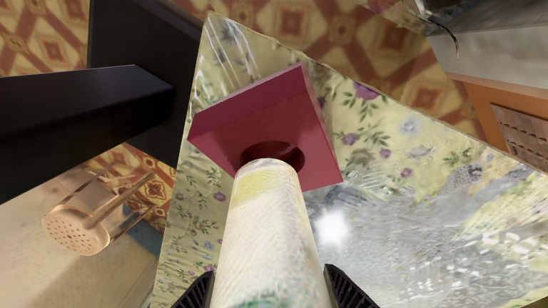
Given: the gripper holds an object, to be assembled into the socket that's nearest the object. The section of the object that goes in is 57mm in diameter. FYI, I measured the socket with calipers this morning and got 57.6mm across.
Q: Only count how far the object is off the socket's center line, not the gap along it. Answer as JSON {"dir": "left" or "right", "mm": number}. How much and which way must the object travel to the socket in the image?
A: {"dir": "right", "mm": 5.4}

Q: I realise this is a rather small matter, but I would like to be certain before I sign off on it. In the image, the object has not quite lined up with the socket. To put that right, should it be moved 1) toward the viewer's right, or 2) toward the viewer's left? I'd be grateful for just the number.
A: 1

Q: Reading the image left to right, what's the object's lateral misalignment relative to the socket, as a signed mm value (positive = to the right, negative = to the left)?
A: -5.4 mm

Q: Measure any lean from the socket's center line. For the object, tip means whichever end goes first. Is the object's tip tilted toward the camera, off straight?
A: No.

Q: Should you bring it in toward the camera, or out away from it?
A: In toward the camera

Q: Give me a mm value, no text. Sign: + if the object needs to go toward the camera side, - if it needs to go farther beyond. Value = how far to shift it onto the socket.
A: 11.6
